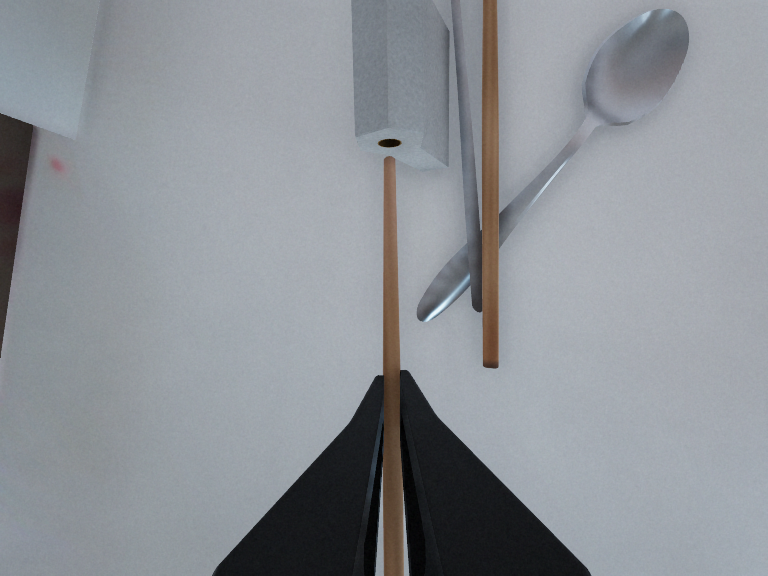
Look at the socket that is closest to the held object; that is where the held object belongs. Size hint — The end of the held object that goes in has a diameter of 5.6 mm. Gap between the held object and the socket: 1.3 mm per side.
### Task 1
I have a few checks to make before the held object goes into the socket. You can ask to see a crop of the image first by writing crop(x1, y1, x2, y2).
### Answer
crop(340, 120, 450, 230)
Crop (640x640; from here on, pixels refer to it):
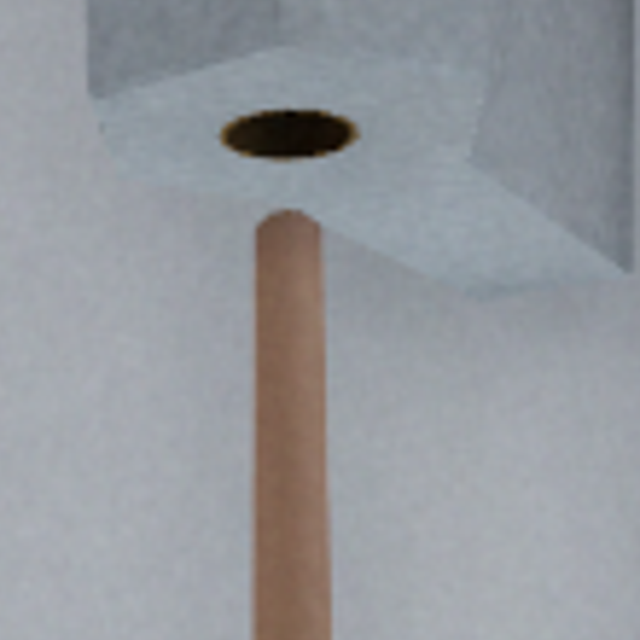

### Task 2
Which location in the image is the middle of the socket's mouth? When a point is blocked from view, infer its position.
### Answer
(288,135)

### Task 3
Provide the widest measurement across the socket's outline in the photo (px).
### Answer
126

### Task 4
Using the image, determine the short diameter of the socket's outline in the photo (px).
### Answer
47

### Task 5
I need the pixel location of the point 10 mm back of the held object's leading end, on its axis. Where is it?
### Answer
(289,372)

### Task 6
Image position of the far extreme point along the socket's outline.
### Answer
(289,158)

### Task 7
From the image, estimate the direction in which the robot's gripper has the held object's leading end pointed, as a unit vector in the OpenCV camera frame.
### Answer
[-0.01, -1.00, 0.01]

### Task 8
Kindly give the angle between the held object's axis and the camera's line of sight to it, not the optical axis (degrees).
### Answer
66

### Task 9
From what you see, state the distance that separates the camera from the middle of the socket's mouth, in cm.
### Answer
12.5 cm

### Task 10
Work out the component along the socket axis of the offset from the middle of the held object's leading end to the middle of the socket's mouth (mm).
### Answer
5.3

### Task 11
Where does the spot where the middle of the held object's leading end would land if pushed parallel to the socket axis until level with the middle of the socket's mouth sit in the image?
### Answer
(286,137)
